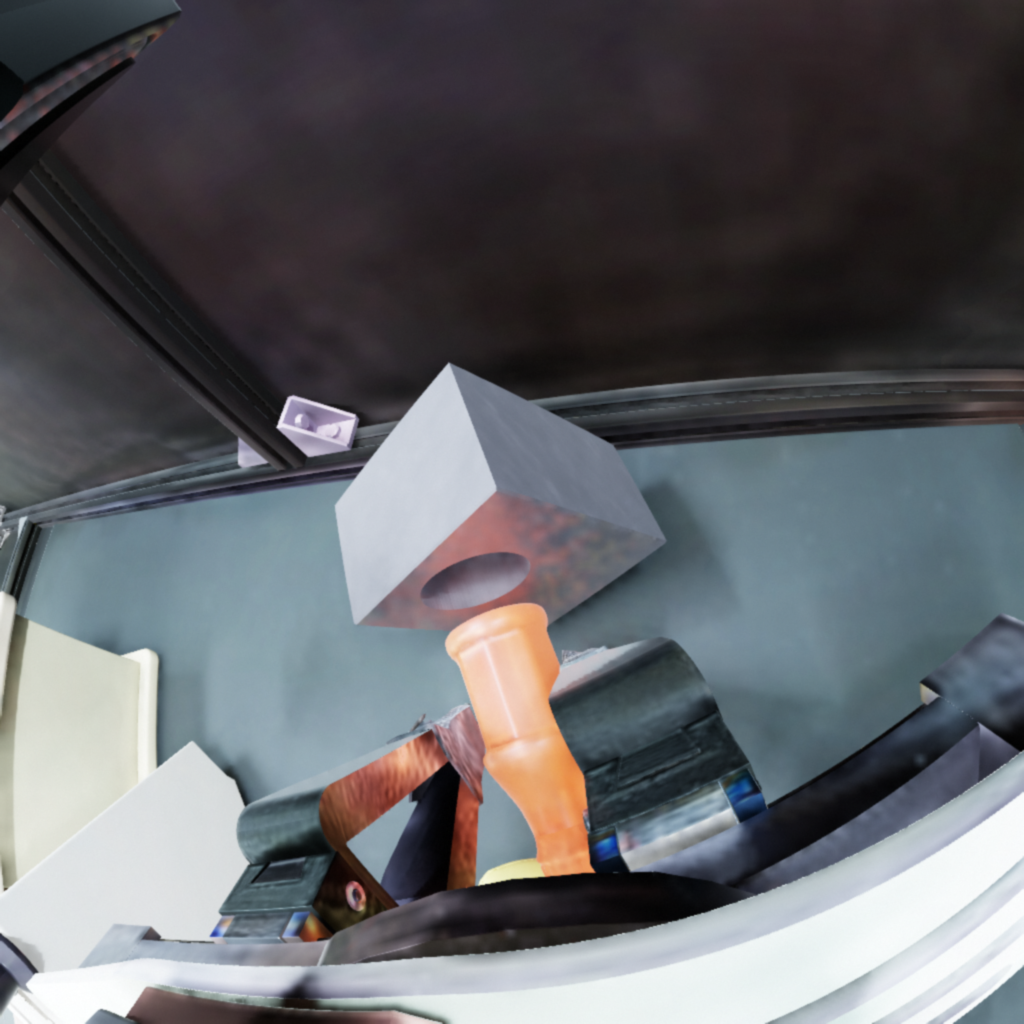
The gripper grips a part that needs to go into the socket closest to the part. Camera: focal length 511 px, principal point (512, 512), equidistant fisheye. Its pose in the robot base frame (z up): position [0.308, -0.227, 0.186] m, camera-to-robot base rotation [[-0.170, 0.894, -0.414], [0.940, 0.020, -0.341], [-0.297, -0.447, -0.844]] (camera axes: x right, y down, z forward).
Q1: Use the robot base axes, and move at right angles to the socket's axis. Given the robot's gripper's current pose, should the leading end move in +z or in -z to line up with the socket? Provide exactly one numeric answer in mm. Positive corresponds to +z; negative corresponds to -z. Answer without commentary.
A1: +10.6

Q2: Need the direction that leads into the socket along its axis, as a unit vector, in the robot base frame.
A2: [-0.87, -0.49, 0.00]

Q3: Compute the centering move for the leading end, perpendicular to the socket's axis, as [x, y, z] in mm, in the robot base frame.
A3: [-0.7, 1.2, 10.6]

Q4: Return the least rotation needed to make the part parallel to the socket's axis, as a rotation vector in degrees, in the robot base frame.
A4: [2, -3, 0]

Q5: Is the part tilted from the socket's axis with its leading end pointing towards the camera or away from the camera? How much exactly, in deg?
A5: 4° towards

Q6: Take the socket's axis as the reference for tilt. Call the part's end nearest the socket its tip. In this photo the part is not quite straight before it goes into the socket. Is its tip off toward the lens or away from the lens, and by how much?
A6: Toward the lens, 4°

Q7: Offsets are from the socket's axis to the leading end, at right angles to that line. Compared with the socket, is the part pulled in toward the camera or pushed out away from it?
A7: Pushed out

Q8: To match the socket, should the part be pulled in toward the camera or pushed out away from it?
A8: Pulled in

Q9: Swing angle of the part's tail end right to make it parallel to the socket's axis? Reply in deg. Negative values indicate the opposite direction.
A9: -1

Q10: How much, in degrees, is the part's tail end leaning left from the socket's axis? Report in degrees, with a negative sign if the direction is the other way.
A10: -1
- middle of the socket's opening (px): (475, 583)
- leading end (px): (493, 624)
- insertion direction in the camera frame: [-0.31, -0.79, 0.53]
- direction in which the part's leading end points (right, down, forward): [-0.33, -0.82, 0.47]
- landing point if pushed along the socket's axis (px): (484, 597)
